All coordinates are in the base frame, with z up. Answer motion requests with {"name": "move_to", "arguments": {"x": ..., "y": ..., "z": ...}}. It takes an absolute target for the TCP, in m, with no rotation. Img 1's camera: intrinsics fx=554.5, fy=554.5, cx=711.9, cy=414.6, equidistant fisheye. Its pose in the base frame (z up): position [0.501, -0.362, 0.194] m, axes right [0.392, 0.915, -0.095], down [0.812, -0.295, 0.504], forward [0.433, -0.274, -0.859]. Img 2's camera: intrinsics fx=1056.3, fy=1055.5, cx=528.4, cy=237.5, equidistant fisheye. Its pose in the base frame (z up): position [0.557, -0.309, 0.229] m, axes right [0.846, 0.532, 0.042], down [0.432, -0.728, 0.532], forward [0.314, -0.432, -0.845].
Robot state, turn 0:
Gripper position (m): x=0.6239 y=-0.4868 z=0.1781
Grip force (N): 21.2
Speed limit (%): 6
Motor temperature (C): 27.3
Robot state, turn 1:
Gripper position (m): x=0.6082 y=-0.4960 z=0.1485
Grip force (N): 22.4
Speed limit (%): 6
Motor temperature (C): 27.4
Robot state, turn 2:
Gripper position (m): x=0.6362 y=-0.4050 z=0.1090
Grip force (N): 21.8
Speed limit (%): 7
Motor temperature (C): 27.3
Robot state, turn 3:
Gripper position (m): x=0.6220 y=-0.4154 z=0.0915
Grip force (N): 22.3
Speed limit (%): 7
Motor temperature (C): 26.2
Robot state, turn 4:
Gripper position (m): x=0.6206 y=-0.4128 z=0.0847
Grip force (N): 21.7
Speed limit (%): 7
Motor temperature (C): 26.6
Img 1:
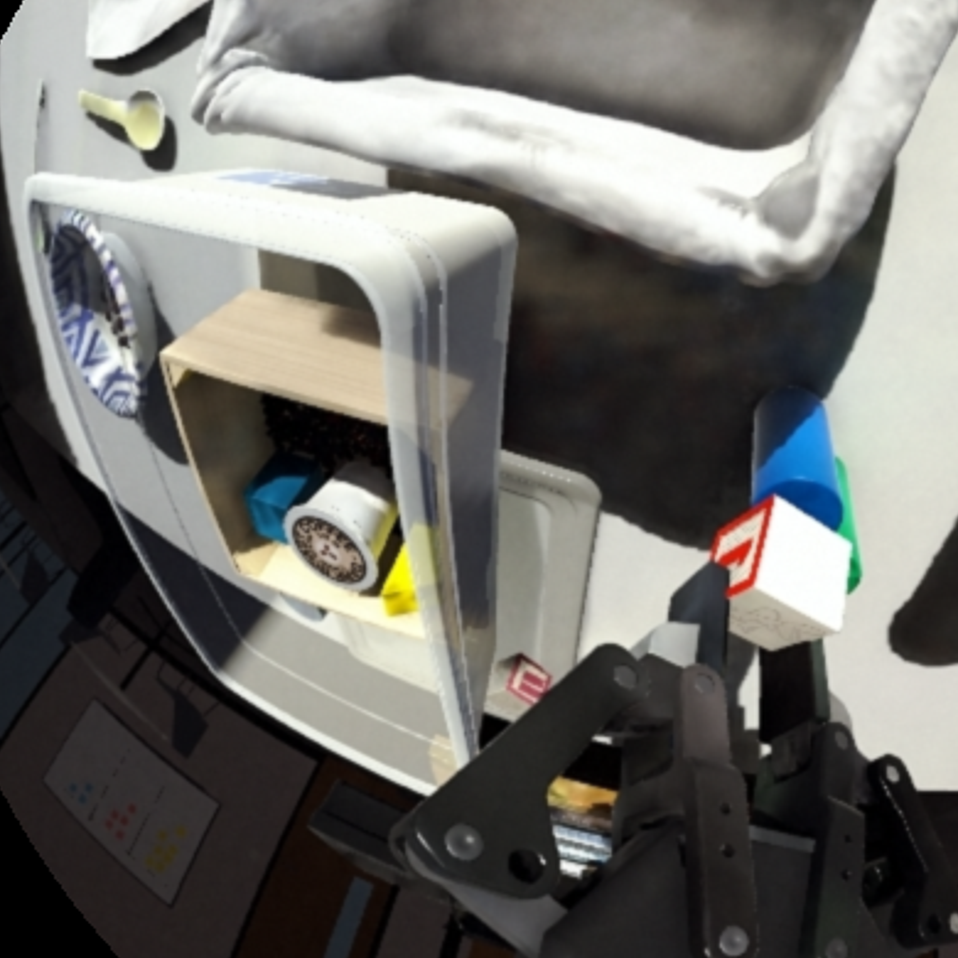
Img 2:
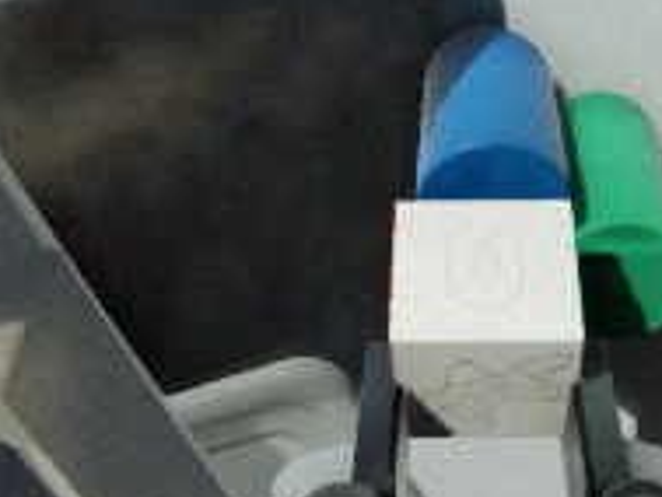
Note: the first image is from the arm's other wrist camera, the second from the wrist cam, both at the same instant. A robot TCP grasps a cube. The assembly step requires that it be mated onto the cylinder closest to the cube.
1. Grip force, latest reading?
21.7 N
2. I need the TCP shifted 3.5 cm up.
{"name": "move_to", "arguments": {"x": 0.6206, "y": -0.4128, "z": 0.1197}}
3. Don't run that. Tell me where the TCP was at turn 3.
x=0.6220 y=-0.4154 z=0.0915
